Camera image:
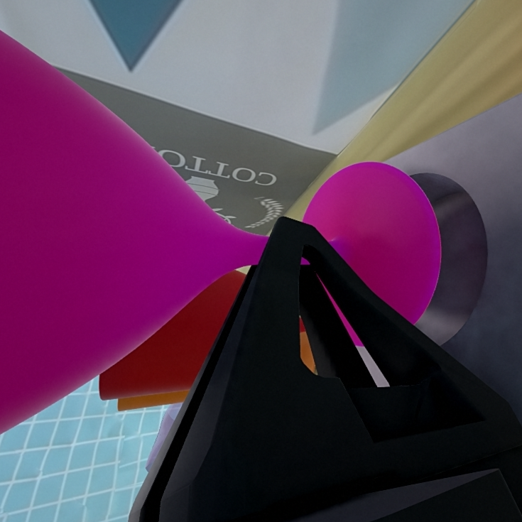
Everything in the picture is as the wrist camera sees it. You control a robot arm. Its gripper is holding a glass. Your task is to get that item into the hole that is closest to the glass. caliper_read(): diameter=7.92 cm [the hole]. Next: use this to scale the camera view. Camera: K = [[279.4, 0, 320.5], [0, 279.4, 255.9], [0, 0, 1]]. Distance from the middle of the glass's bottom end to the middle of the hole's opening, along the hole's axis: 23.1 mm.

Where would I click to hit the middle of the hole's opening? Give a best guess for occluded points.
[400, 261]
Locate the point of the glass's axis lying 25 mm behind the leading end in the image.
[308, 252]
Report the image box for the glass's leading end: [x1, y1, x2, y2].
[299, 162, 442, 346]
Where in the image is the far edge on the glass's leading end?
[300, 246]
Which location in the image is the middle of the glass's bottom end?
[354, 254]
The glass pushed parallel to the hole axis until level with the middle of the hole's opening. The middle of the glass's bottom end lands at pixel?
[395, 260]
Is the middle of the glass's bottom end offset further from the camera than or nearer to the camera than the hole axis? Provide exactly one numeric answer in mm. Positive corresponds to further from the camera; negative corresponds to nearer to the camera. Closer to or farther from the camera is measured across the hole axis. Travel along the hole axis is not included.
3
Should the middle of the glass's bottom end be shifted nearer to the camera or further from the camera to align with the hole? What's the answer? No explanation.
nearer
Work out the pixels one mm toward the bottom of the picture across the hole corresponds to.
2.2
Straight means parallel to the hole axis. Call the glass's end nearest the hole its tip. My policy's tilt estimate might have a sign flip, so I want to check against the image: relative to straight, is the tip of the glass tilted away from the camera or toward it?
The tip is tilted away from the camera.
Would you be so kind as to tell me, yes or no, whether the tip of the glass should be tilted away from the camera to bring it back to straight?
No
